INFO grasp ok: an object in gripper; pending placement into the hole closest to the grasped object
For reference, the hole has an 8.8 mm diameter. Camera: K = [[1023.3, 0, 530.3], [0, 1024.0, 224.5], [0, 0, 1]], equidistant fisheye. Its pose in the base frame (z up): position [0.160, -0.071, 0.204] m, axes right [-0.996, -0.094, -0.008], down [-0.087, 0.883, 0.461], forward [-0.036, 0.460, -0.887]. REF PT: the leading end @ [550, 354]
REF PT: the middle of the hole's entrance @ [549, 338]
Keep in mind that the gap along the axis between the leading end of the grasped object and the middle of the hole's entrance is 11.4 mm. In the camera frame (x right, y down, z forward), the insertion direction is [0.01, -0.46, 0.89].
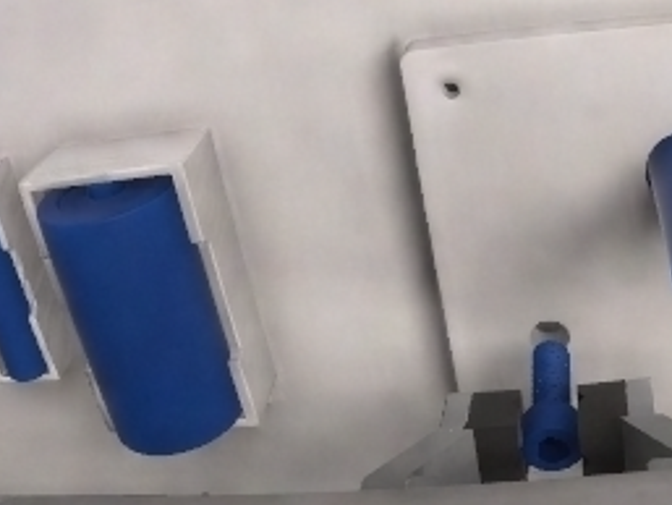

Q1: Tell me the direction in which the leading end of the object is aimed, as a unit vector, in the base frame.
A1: [0.02, -0.12, -0.99]
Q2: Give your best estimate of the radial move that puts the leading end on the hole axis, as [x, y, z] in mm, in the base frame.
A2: [-0.2, 3.5, 0.0]
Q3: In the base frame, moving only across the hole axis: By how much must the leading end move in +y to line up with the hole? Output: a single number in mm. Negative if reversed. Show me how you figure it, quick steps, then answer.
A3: Move right ≈ -0.2 mm, along [-0.99, -0.12, 0.00]
Move away from the camera ≈ 3.5 mm, along [-0.12, 0.99, 0.00]
y: -0.2 × -0.12 + 3.5 × 0.99 = 3.5 mm
=> 3.5
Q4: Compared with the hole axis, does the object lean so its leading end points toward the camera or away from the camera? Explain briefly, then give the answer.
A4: Leading end at [550, 354]
20 mm back along its center line: [552, 421]
If it were straight, that would be at [551, 412]
The difference has a component of 9.9 px away from the camera
At about 3.99 px/mm, that's 9.9 / 3.99 = 2.5 mm
Its tail end leans asin(2.5 / 20) = 7° that way, so its leading end points toward the camera
=> Toward
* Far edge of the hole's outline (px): [549, 354]
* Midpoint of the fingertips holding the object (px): [553, 413]
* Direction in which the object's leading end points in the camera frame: [0.00, -0.57, 0.82]
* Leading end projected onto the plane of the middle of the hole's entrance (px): [550, 324]
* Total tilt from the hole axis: 7°
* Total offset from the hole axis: 3.5 mm
